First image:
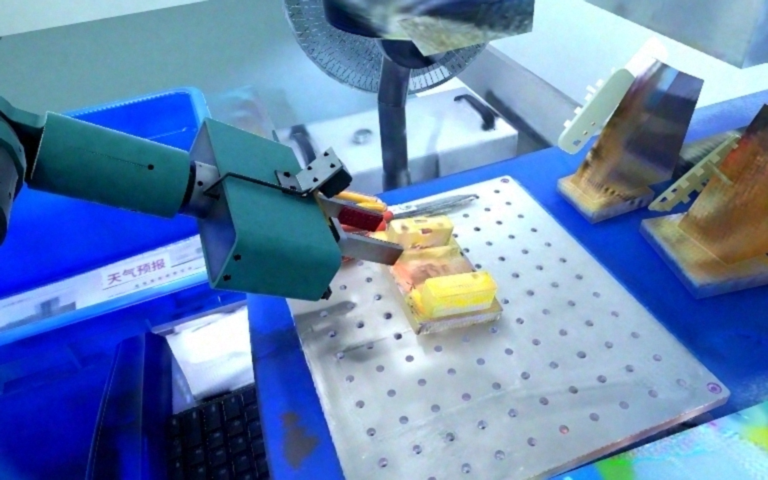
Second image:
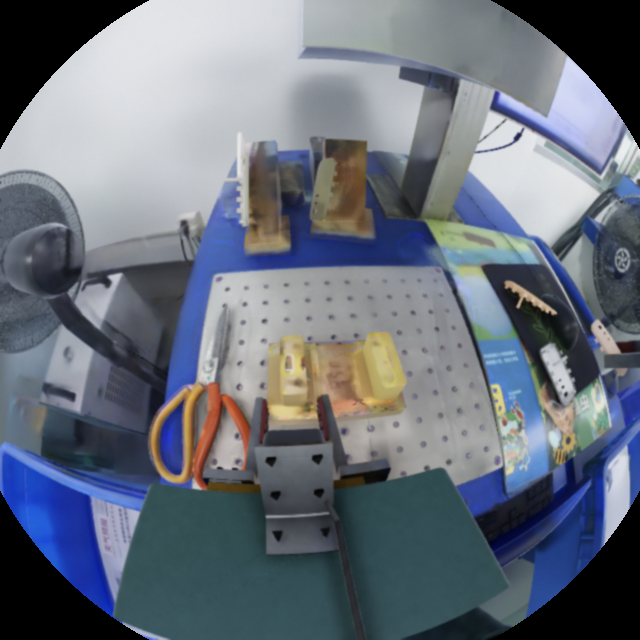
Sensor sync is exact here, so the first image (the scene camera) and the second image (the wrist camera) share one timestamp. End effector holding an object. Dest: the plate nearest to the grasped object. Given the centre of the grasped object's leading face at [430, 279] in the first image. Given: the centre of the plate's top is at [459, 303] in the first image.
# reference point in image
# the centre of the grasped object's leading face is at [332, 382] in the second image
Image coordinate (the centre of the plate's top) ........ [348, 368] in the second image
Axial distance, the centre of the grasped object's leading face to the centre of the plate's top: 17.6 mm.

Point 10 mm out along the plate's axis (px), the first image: [459, 294]
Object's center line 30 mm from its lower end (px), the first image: [438, 252]
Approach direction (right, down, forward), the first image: [0.07, 0.77, 0.63]
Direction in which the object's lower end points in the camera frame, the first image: [-0.16, 0.77, 0.61]
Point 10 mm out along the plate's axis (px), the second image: [350, 365]
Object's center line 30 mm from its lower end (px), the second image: [337, 363]
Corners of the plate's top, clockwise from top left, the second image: [213, 274], [441, 266], [504, 466], [192, 510]
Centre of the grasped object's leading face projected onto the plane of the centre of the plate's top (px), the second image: [331, 388]
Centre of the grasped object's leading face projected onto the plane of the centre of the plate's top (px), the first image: [430, 294]
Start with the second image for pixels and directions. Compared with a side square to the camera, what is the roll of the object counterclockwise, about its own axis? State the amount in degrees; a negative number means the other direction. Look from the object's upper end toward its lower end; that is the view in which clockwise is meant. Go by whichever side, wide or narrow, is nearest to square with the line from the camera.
19
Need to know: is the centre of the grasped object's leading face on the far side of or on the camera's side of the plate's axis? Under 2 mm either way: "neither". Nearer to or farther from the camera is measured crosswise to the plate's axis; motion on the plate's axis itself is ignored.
Camera's side
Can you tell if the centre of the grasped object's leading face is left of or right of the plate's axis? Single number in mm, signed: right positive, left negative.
-10
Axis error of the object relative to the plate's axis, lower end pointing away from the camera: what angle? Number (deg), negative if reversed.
-13
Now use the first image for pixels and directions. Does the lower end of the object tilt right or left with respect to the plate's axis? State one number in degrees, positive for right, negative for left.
-13
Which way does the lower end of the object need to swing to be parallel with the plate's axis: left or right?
Right
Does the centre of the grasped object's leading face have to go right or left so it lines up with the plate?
Right
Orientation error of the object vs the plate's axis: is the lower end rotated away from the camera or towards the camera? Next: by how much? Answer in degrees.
Towards, 2 degrees
